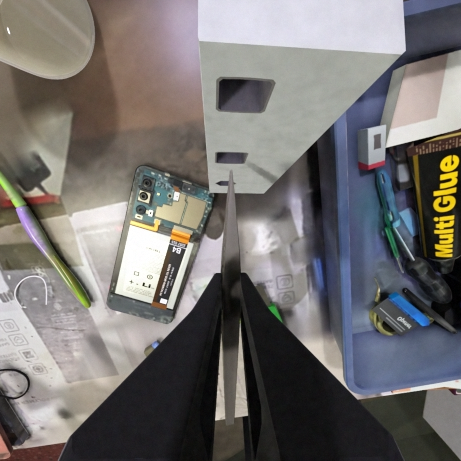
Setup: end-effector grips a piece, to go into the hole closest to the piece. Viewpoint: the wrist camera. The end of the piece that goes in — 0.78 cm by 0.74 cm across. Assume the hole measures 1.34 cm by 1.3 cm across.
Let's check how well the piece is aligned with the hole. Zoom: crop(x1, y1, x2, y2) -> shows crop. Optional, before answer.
crop(170, 130, 280, 240)
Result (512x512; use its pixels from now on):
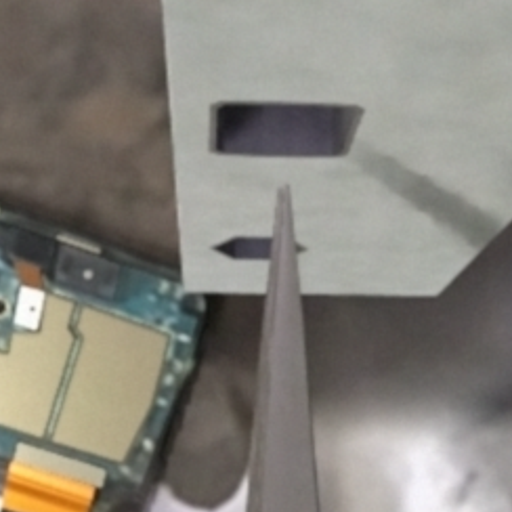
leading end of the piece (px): (283, 185)
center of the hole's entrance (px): (282, 131)
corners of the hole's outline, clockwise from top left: (217, 102), (358, 106), (340, 156), (215, 153)
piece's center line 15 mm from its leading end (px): (282, 343)
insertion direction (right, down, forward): [0.00, -1.00, 0.06]
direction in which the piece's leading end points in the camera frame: [0.00, -0.99, -0.17]
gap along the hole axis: 7.2 mm
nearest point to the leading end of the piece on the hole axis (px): (283, 201)
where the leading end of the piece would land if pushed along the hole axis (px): (283, 112)

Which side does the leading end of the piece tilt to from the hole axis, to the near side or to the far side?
near side

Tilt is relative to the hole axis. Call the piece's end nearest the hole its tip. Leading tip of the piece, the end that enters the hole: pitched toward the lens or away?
Toward the lens

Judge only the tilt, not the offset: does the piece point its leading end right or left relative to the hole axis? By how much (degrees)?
0°

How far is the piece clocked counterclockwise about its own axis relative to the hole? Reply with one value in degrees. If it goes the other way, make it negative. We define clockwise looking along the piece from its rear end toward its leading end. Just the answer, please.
-8

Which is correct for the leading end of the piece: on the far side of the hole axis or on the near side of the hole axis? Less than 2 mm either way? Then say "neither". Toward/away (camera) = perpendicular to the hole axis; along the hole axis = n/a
near side

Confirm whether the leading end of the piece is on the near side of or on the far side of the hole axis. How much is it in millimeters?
4.7 mm to the near side
